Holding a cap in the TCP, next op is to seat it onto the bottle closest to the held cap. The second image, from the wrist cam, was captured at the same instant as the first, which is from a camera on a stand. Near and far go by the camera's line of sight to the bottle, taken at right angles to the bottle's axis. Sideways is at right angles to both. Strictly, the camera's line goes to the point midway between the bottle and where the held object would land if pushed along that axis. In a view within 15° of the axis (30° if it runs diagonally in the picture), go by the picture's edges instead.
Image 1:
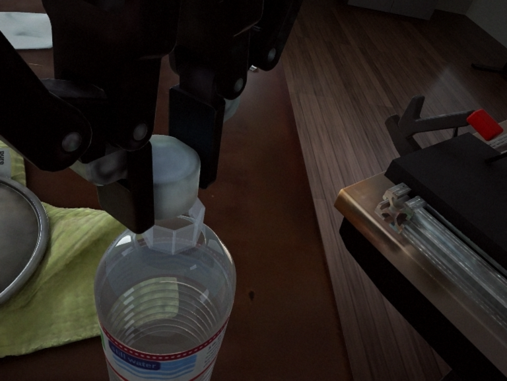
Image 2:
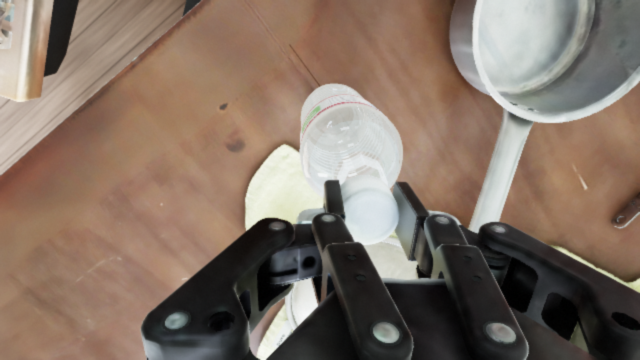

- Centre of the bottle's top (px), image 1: x=172, y=208
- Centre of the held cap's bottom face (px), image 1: x=158, y=191
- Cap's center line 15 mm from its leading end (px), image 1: x=159, y=161
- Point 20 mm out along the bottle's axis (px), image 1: x=175, y=168
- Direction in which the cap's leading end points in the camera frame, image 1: [-0.19, 0.72, 0.67]
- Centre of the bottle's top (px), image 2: x=364, y=185
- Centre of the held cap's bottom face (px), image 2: x=362, y=202
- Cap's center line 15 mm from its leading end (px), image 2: x=367, y=216
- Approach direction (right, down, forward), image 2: [-0.05, -0.36, 0.93]
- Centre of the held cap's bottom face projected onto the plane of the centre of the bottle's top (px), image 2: x=361, y=200
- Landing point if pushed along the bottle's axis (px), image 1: x=158, y=196

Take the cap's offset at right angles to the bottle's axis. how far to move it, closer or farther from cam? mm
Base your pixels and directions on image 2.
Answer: closer, 7.3 mm

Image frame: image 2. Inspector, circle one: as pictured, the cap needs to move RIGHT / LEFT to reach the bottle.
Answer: Right

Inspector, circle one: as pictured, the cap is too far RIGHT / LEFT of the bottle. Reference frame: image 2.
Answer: Left

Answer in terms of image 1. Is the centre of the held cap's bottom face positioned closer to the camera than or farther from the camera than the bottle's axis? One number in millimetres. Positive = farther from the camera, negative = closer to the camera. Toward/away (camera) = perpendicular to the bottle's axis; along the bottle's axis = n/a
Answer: 6.2

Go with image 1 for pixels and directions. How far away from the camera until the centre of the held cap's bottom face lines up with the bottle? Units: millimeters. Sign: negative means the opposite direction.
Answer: -6.2
